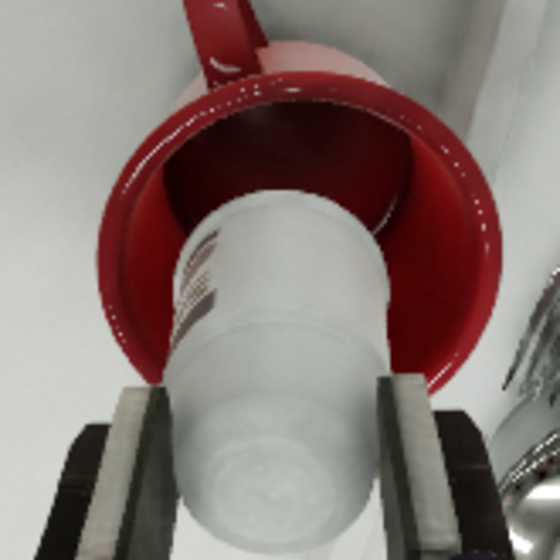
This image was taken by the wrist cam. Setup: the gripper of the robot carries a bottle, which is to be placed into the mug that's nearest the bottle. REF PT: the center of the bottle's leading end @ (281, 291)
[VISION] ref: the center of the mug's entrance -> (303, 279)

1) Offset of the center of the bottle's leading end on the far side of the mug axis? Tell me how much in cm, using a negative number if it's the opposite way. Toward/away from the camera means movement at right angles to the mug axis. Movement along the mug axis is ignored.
-0.1
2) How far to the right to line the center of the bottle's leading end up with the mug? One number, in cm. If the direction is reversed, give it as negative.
0.5
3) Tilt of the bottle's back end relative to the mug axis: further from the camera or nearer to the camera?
Nearer
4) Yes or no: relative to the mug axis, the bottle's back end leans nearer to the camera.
Yes
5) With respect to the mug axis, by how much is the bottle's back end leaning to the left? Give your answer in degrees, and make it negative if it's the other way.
1
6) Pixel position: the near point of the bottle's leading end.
(277, 189)
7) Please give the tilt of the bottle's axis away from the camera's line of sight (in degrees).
24
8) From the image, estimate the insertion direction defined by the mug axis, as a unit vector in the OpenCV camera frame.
[0.01, -0.37, 0.93]
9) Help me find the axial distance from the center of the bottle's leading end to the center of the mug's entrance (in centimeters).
0.7
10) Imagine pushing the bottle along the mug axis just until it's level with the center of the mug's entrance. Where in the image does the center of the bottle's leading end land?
(281, 278)
